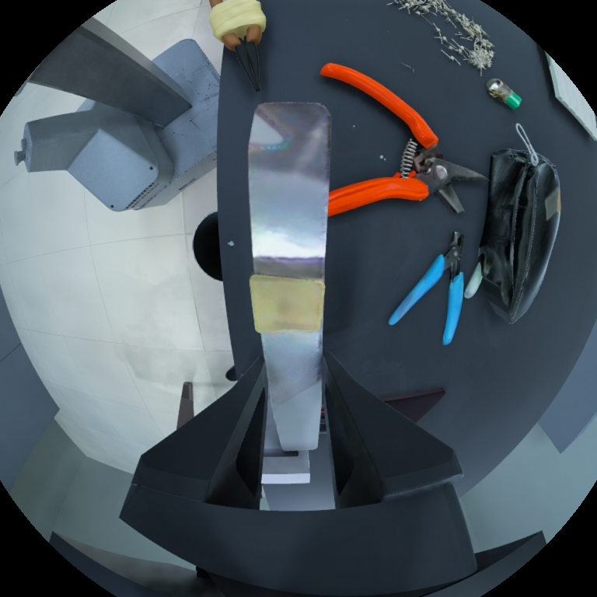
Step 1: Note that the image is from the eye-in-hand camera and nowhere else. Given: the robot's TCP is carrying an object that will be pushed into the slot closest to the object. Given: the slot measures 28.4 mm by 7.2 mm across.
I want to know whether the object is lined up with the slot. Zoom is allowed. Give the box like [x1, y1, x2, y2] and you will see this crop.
[240, 340, 390, 490]
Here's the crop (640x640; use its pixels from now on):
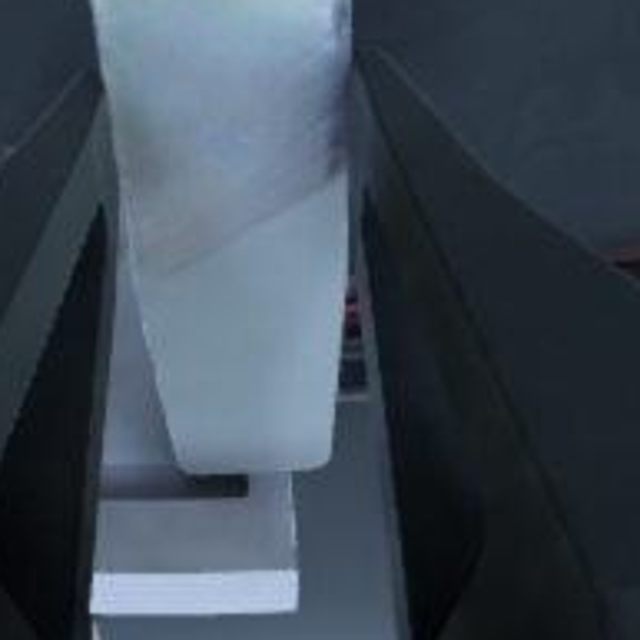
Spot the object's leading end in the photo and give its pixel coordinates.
(251, 465)
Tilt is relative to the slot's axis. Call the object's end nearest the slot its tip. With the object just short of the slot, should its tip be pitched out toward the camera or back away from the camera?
Out toward the camera
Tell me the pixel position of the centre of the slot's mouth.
(163, 481)
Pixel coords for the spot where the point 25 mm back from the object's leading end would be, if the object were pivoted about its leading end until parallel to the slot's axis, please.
(248, 385)
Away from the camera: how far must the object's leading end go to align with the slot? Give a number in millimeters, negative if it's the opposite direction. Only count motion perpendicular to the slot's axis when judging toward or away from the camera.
-0.8
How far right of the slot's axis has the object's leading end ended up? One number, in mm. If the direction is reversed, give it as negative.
14.8
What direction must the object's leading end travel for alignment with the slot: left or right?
left
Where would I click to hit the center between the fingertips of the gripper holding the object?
(231, 102)
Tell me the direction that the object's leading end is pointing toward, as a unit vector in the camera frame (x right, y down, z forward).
[0.02, 0.89, 0.46]
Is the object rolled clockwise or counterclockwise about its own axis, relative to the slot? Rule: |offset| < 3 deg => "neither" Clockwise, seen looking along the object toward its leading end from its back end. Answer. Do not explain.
neither
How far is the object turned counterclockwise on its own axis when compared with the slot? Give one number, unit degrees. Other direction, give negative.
-1
